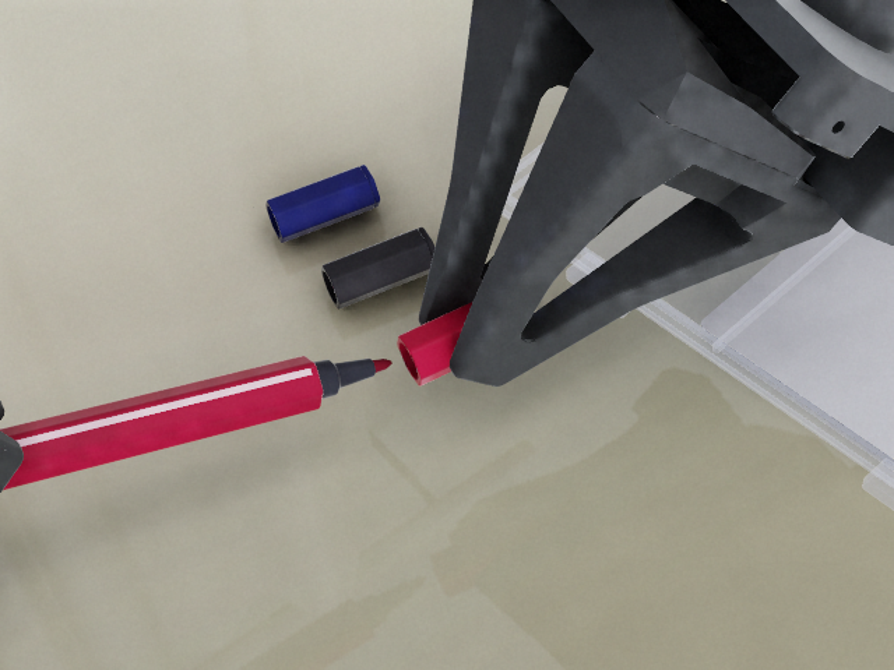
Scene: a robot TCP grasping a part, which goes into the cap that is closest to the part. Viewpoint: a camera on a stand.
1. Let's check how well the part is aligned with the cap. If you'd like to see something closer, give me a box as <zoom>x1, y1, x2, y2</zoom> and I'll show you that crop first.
<zoom>230, 230, 480, 480</zoom>
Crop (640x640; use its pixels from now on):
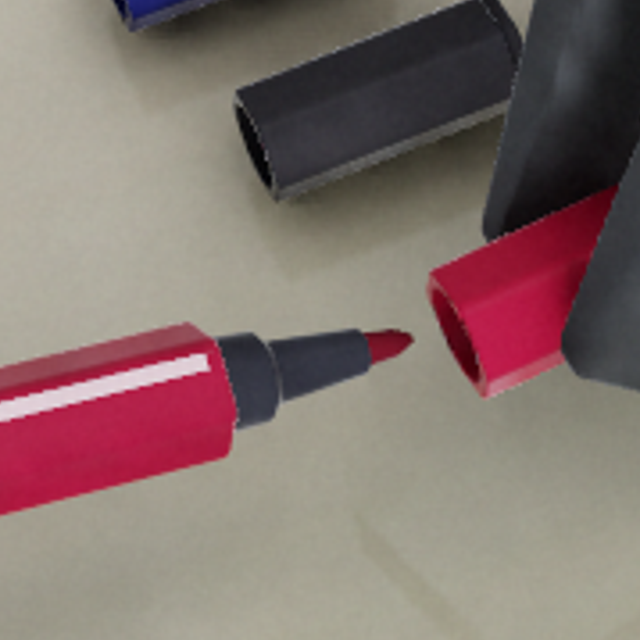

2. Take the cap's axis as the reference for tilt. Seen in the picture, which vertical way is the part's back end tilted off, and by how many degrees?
Up, 10°

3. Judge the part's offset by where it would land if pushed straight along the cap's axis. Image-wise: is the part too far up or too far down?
Too far up

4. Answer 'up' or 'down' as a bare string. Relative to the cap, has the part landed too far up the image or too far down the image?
up

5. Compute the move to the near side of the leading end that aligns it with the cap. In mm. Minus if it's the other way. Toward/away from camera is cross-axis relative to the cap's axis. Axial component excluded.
0.8

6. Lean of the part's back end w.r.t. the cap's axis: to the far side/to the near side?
Near side

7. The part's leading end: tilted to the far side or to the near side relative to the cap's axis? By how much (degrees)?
Far side, 12°
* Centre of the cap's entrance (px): [456, 335]
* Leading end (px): [413, 337]
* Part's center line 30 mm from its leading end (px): [60, 426]
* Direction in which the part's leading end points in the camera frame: [0.88, -0.22, 0.41]
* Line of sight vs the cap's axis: 79°
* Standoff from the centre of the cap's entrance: 3.0 mm
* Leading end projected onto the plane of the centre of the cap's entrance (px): [447, 321]
